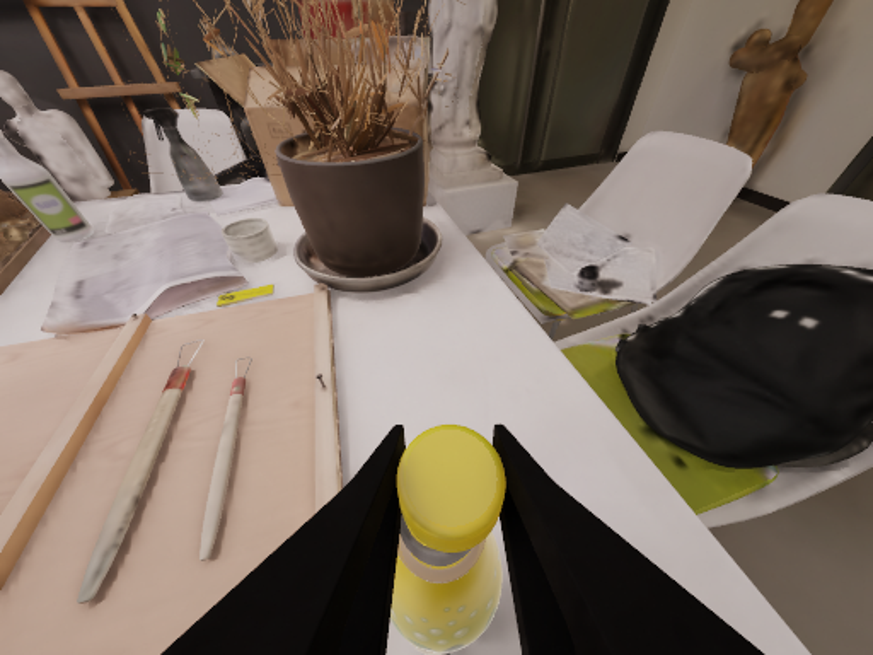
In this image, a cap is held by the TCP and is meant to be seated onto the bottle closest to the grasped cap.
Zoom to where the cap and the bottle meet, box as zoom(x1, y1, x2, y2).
zoom(370, 400, 550, 580)
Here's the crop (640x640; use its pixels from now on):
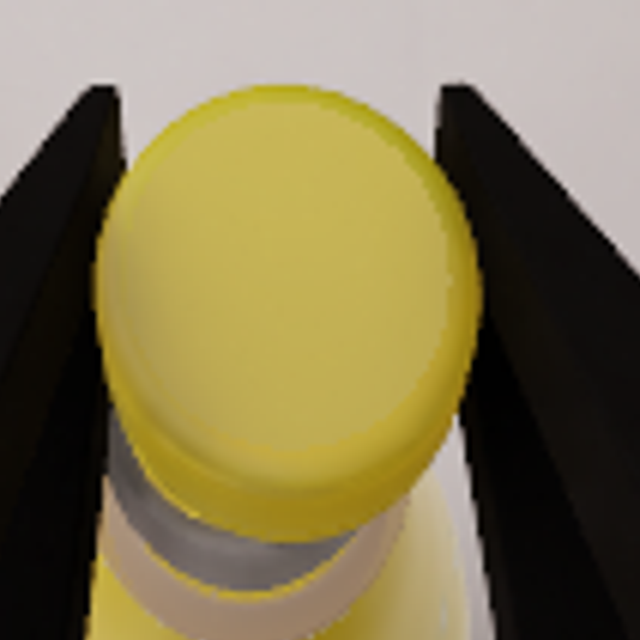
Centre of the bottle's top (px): (245, 381)
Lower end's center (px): (283, 326)
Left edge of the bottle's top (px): (99, 375)
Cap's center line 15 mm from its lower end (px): (286, 271)
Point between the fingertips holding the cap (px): (278, 134)
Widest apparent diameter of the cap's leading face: 395 px
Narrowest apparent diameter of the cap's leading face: 353 px
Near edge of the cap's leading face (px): (282, 544)
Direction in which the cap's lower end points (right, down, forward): [0.02, 0.67, 0.74]
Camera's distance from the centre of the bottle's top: 11.3 cm
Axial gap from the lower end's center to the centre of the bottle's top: 3 mm
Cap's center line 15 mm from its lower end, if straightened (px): (287, 256)
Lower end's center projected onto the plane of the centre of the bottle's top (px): (283, 339)
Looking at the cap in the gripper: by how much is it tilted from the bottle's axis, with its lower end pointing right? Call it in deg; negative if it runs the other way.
0
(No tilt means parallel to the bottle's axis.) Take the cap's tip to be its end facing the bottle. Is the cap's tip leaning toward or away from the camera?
It's leaning away from the camera.
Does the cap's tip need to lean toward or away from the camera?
It needs to lean toward the camera.
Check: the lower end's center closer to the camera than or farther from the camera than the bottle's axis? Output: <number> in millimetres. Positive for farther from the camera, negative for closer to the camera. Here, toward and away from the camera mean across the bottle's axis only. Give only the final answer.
3
